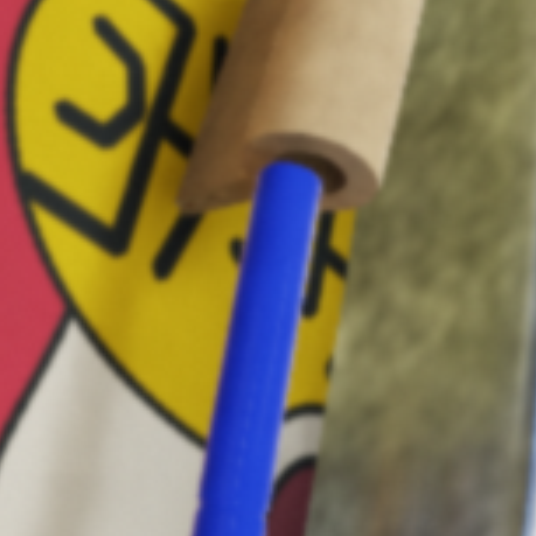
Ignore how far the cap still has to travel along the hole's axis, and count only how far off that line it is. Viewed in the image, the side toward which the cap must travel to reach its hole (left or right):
Right
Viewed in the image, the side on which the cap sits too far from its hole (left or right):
Left
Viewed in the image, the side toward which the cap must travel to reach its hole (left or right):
Right
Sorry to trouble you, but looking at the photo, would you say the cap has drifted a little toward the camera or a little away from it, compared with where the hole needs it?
toward
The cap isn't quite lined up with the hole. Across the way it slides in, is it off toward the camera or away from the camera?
toward
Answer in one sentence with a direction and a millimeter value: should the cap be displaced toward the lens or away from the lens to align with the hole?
It should be displaced 2.1 mm away from the lens.
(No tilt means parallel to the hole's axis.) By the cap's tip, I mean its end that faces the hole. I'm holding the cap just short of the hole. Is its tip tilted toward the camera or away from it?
Toward the camera.
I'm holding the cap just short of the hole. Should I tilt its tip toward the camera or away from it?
Away from the camera.
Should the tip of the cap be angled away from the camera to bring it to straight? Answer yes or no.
yes
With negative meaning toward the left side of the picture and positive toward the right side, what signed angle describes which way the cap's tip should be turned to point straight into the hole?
+5°
